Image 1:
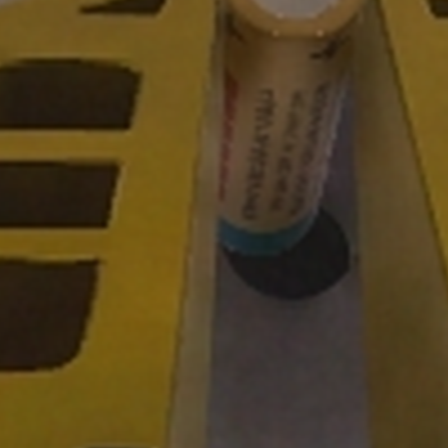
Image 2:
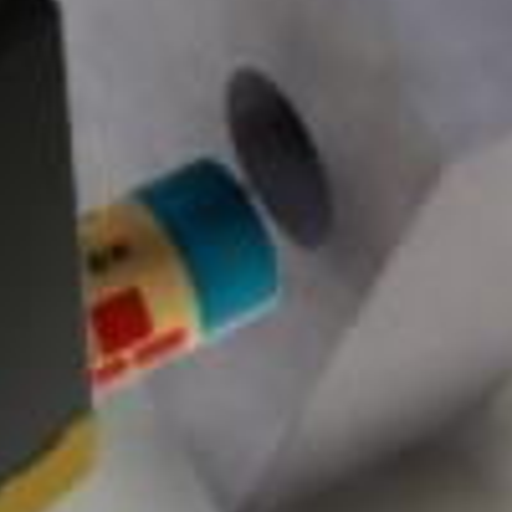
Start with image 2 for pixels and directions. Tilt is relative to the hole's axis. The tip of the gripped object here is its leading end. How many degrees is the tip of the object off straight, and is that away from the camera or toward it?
3°, toward the camera
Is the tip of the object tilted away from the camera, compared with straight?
No
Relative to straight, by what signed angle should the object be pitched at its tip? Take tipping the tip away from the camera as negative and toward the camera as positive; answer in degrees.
-3°
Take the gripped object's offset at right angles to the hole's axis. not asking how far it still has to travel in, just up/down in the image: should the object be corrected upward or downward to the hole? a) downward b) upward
b
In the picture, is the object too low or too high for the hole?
It's too low in the picture.
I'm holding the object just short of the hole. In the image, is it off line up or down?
down
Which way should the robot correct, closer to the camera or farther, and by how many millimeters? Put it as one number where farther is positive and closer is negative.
+1.1 mm
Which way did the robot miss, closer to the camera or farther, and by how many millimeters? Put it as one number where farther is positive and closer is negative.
-1.1 mm
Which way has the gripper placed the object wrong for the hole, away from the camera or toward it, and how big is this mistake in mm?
Toward the camera, 1.1 mm.
